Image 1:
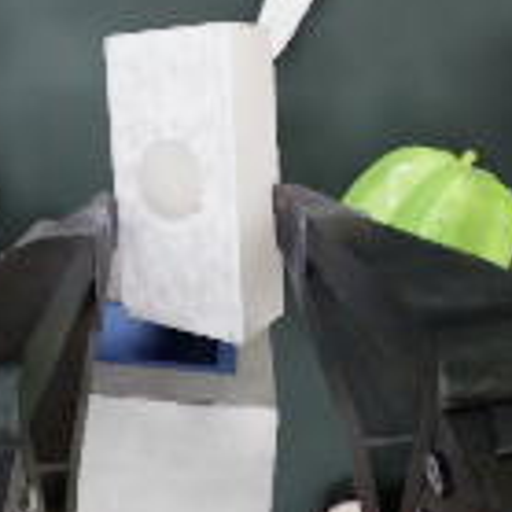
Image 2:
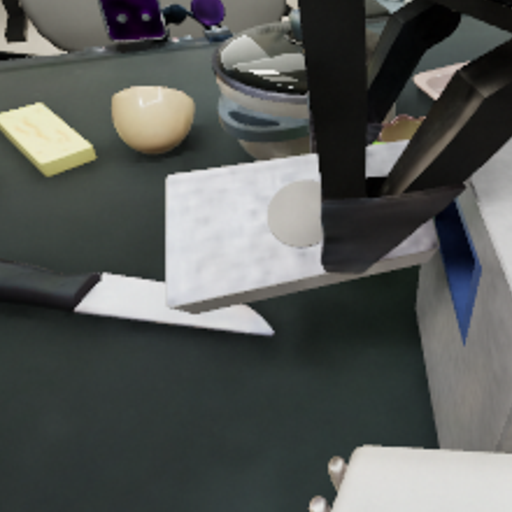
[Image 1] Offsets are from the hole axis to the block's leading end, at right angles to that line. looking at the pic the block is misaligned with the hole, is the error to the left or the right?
to the right

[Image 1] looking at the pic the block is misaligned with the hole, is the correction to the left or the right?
to the left

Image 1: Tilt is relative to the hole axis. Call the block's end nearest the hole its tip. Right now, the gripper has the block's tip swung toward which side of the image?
Right

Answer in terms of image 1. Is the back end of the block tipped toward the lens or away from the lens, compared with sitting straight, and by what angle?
Away from the lens, 4.9°

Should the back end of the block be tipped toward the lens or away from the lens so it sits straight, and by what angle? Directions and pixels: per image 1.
Toward the lens, 4.9°

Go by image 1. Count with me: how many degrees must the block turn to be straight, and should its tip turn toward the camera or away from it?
4.9 degrees, away from the camera.

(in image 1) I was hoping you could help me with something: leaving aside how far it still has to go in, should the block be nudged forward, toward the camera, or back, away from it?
back

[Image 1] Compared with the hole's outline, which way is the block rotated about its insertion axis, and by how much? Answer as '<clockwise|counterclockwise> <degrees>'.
clockwise 31.0
